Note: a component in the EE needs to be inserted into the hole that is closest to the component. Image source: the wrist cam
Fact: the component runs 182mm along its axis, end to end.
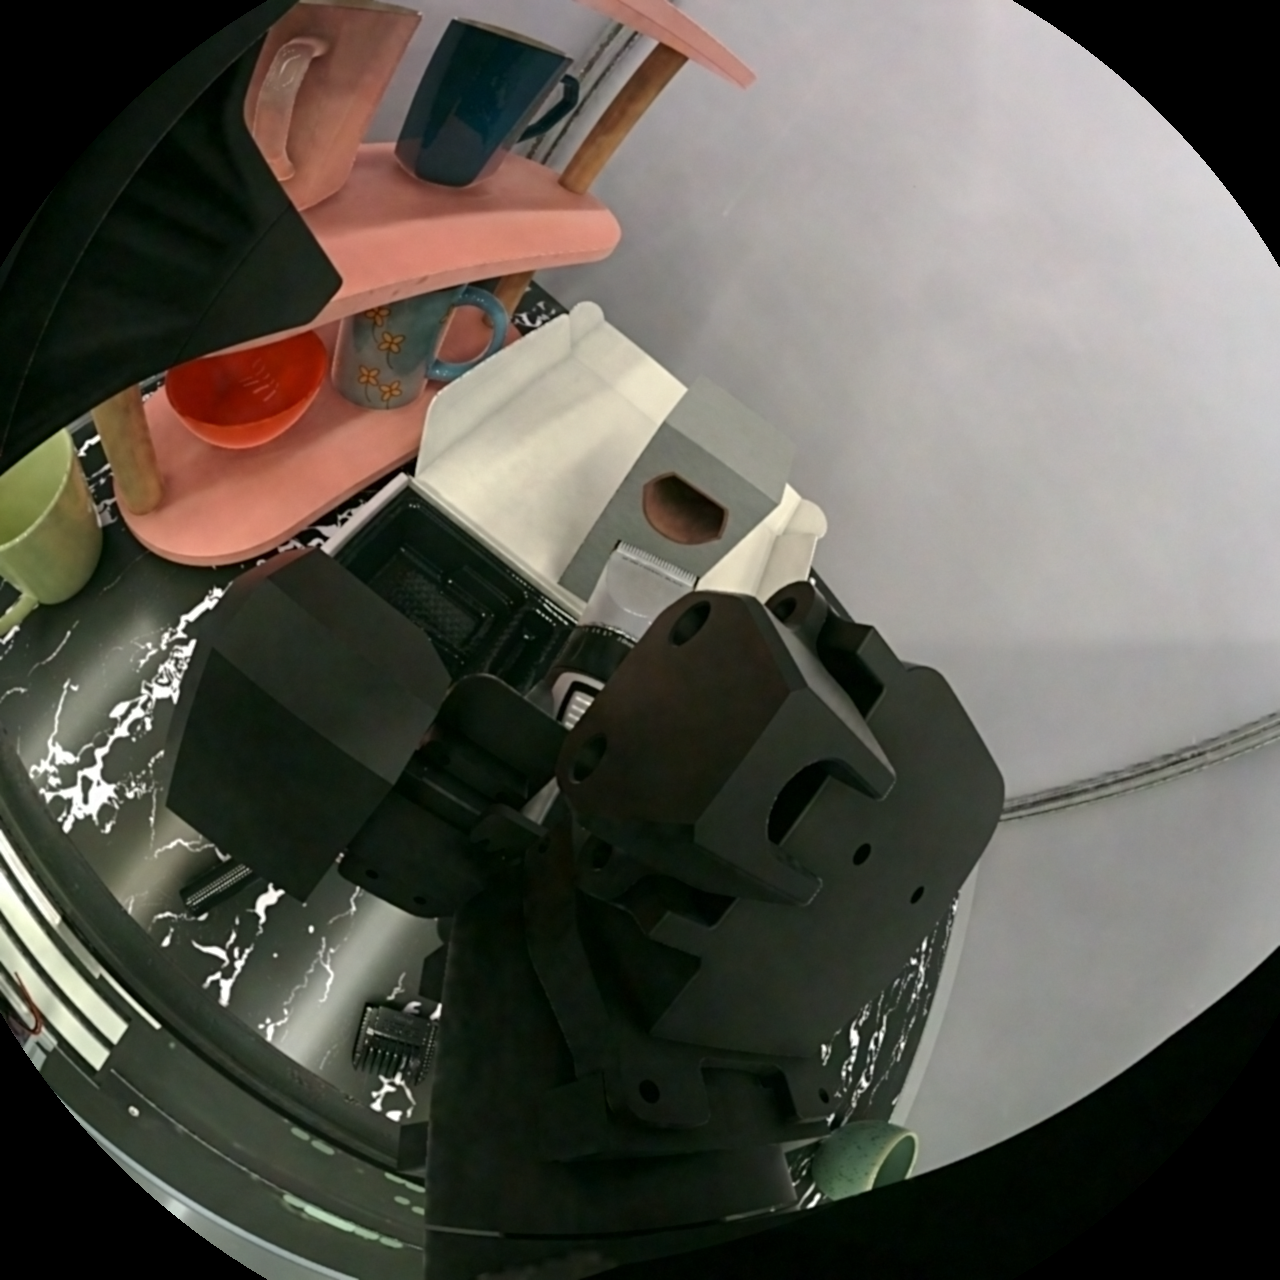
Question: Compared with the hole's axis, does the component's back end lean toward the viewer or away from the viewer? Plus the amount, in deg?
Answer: away, 3°

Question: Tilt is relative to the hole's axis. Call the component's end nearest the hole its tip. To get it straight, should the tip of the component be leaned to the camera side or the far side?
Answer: Lean it 3° to the far side.

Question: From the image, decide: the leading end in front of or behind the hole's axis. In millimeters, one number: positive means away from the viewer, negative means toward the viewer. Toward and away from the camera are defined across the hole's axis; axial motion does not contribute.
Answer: +4.6

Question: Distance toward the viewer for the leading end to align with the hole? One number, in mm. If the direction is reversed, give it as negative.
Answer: +4.6
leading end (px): [659, 557]
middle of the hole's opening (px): [683, 511]
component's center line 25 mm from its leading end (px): [640, 596]
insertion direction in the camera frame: [0.35, -0.73, 0.58]
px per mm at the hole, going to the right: 2.0
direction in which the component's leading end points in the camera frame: [0.36, -0.77, 0.53]
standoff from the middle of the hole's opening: 31.9 mm
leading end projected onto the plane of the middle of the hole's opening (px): [680, 518]
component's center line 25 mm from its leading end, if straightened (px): [640, 594]
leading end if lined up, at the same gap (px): [662, 550]
